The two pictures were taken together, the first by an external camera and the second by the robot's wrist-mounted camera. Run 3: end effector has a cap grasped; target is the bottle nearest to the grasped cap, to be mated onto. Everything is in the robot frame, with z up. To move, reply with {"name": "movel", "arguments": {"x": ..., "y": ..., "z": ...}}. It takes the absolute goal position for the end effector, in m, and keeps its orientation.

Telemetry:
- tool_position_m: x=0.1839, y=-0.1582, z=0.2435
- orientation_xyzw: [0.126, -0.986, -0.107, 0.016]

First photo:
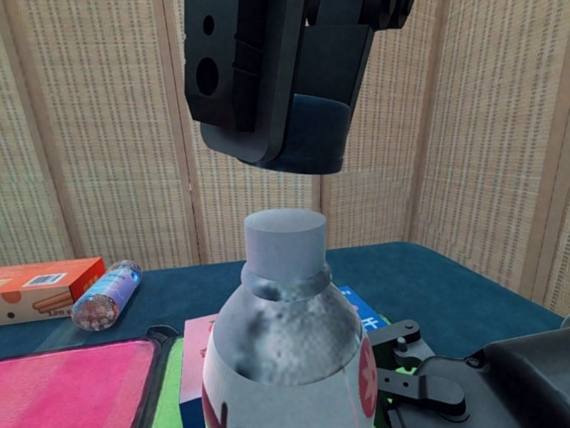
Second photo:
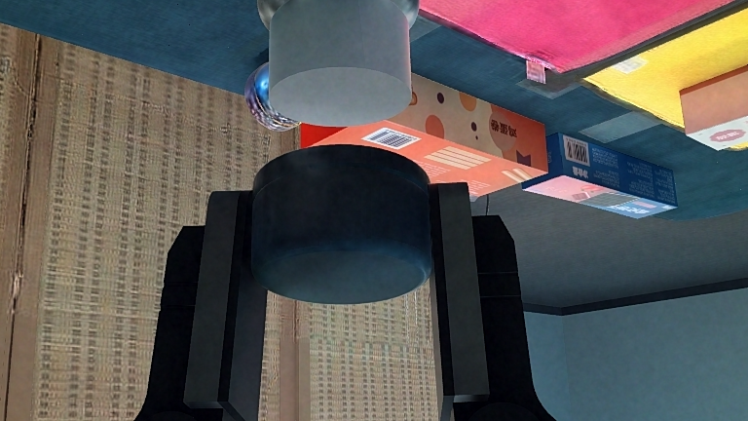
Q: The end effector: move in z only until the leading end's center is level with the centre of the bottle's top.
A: {"name": "movel", "arguments": {"x": 0.1839, "y": -0.1582, "z": 0.2257}}
